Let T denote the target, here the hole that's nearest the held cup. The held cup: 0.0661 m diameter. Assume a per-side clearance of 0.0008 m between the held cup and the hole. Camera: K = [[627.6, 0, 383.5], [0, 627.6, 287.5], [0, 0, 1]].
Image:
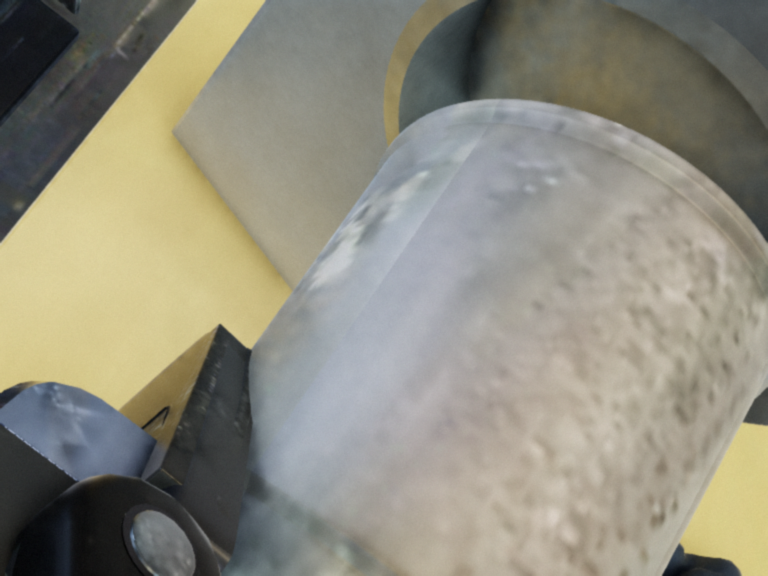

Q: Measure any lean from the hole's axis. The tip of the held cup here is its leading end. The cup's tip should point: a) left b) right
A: b
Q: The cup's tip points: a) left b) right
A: a
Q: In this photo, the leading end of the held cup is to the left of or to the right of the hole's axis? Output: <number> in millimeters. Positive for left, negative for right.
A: -6.9
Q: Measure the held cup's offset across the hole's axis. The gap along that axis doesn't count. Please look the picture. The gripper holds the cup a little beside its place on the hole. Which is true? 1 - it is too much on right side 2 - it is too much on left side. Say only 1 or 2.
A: 1
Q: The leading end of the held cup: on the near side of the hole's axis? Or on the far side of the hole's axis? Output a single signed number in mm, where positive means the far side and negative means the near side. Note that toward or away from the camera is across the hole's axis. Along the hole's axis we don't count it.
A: 4.0
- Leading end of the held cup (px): (549, 279)
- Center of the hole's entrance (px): (557, 206)
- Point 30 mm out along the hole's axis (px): (437, 327)
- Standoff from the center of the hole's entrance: 8.6 mm
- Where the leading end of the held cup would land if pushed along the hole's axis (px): (579, 247)
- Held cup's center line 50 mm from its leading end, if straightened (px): (323, 526)
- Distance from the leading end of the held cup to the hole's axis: 8.0 mm
